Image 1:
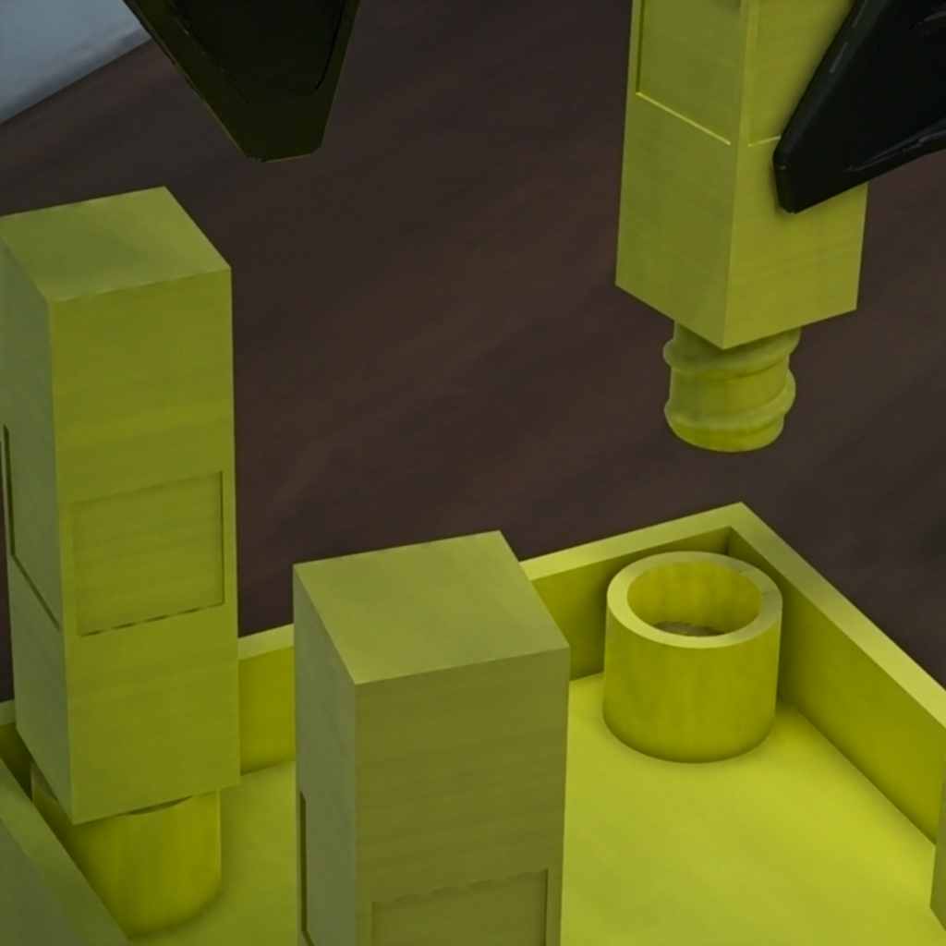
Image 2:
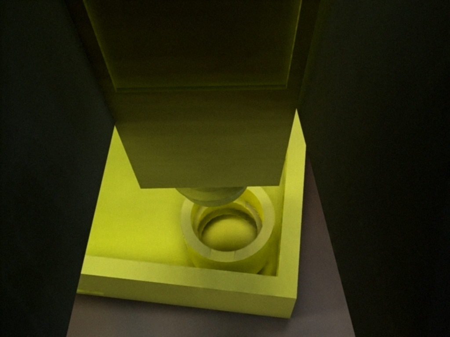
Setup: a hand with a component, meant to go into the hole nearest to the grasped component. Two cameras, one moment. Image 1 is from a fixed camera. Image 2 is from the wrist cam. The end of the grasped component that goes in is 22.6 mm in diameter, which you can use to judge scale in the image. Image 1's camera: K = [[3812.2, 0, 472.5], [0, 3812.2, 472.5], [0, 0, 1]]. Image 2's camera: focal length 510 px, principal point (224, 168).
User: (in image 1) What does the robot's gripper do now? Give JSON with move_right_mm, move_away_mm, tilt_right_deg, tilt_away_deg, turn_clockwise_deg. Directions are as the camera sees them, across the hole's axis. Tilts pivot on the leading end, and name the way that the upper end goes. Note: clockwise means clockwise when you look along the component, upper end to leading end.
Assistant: {"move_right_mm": -3.4, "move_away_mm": 0.0, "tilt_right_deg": -1, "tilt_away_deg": -3, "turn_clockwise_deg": 0}
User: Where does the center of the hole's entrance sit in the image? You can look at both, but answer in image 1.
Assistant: (694, 598)
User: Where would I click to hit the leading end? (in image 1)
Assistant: (724, 425)
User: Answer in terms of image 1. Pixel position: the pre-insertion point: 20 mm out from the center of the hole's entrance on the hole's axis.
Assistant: (700, 505)
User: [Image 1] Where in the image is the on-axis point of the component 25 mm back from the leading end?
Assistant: (734, 298)
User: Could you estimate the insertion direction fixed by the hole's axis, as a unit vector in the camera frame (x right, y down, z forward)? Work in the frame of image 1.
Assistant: [-0.02, 0.85, 0.52]
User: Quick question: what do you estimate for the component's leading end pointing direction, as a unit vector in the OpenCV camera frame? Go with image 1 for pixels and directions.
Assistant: [-0.04, 0.88, 0.48]
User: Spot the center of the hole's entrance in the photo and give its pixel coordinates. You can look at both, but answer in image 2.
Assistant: (226, 216)
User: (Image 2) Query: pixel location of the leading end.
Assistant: (213, 173)
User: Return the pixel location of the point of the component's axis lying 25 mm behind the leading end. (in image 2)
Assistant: (210, 127)
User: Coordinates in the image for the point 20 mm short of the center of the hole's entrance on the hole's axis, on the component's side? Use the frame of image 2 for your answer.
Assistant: (224, 191)
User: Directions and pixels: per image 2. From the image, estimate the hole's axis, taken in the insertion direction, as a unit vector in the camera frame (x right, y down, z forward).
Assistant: [0.04, 0.47, 0.88]
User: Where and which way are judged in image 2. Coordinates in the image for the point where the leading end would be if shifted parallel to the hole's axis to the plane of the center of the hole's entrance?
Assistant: (220, 223)
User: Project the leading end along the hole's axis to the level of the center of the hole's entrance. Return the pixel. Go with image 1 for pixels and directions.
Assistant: (713, 600)
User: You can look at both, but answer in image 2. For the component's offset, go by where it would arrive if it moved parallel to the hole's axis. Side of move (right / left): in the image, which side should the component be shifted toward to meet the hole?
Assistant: Right
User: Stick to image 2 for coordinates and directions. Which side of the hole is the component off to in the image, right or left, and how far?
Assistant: Left, 2.5 mm
